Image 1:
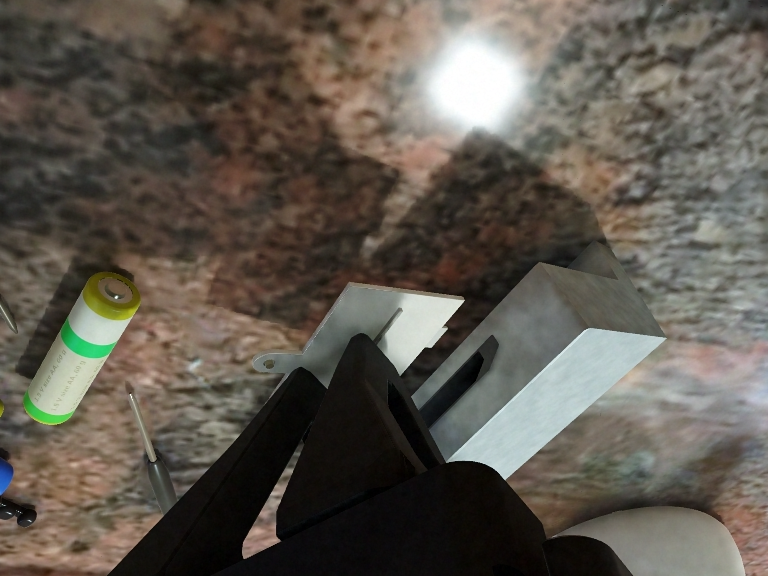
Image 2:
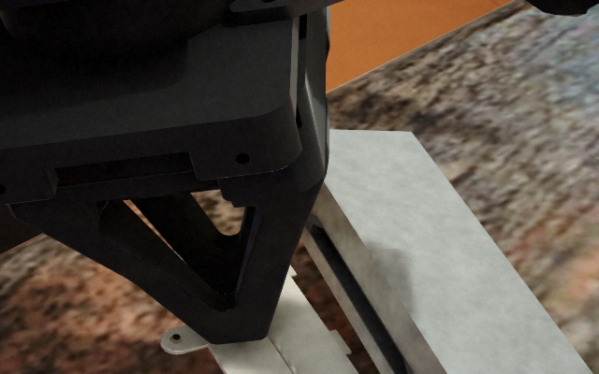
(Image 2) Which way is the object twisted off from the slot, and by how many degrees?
Clockwise, 4°
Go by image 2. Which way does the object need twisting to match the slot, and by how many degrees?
Counterclockwise, 4°
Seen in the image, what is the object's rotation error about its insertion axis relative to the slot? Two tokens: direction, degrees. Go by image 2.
clockwise 4
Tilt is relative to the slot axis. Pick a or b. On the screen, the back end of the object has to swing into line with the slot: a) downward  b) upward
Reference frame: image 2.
b
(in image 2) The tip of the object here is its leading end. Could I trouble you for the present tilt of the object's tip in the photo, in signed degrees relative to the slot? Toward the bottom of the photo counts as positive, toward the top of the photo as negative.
-12°
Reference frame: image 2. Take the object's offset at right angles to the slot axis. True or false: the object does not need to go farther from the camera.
True
